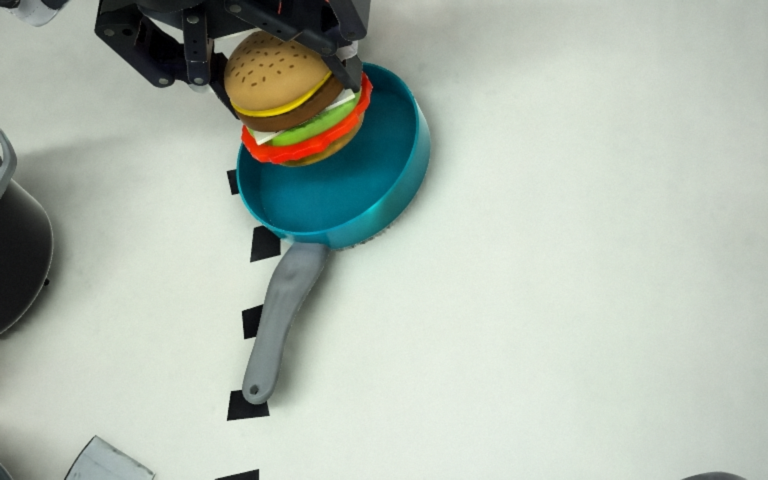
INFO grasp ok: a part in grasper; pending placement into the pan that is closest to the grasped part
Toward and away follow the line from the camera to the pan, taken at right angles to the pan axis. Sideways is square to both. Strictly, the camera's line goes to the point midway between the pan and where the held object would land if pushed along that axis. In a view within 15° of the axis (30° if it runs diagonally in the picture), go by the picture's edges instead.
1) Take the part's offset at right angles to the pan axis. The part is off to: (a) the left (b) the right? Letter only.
b
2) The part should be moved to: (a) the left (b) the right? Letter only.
a
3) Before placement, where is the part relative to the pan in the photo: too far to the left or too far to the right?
It's too far to the right.
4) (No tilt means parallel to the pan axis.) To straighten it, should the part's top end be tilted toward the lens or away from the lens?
Toward the lens, 14.1 degrees.
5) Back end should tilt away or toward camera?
toward
